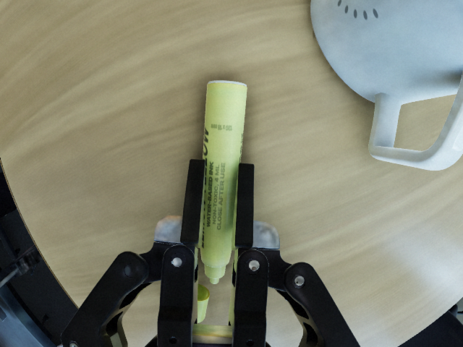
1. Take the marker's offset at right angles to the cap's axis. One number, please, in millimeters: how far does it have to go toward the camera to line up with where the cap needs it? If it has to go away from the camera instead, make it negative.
+2.6 mm

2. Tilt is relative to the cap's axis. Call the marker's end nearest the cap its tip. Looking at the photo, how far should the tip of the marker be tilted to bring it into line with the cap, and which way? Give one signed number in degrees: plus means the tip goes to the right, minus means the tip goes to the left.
-11°

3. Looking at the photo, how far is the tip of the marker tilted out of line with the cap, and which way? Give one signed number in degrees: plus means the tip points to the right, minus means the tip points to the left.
11°

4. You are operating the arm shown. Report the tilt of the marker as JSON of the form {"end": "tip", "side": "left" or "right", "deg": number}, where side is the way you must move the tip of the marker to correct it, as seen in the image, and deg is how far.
{"end": "tip", "side": "left", "deg": 11}

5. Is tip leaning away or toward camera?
away

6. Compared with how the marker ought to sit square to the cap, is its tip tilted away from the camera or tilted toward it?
Away from the camera

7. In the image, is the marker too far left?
No

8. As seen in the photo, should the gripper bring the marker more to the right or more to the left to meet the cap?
It should bring it more to the left.
